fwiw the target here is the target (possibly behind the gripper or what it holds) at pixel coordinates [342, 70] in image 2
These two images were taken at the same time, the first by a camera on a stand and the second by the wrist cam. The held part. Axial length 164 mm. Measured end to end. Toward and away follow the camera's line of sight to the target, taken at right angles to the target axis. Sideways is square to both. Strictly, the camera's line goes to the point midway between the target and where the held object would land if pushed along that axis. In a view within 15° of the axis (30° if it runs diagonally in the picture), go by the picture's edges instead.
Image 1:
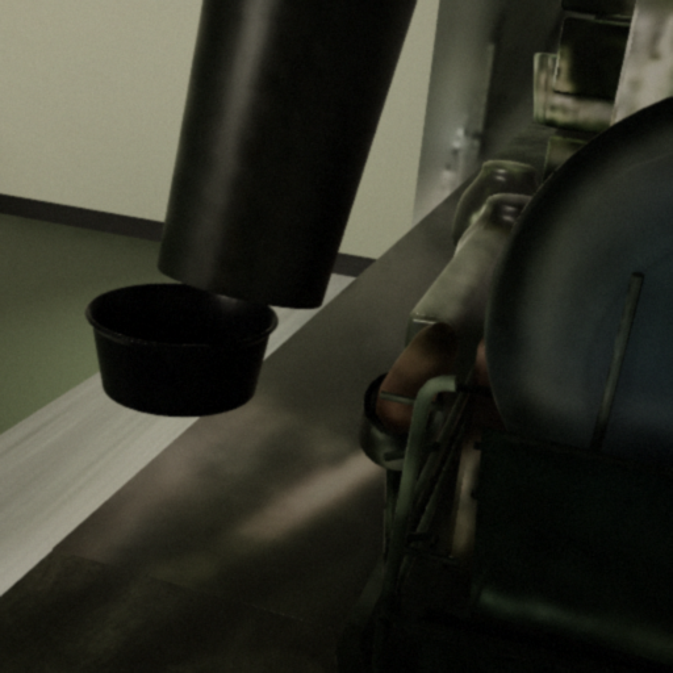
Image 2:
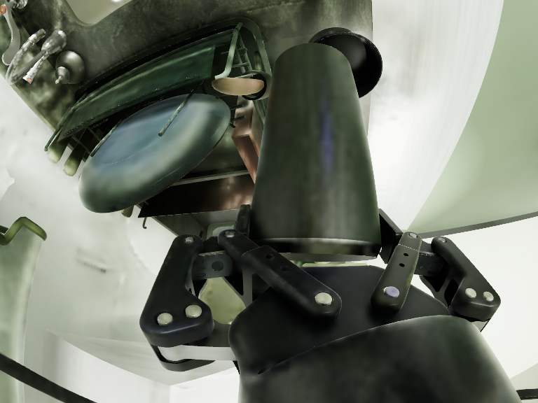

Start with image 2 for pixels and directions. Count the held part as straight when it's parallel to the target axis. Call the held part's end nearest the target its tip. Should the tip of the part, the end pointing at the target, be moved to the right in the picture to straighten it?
No

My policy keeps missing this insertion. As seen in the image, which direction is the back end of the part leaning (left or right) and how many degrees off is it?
Left, 8 degrees

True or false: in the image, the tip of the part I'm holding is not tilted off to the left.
True

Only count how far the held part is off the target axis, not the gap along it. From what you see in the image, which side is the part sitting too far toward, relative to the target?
The left

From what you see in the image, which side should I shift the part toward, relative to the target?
The right

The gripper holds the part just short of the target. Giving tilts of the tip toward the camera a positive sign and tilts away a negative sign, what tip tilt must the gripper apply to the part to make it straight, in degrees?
-10°

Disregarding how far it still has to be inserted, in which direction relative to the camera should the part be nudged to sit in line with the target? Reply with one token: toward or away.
away

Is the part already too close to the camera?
Yes
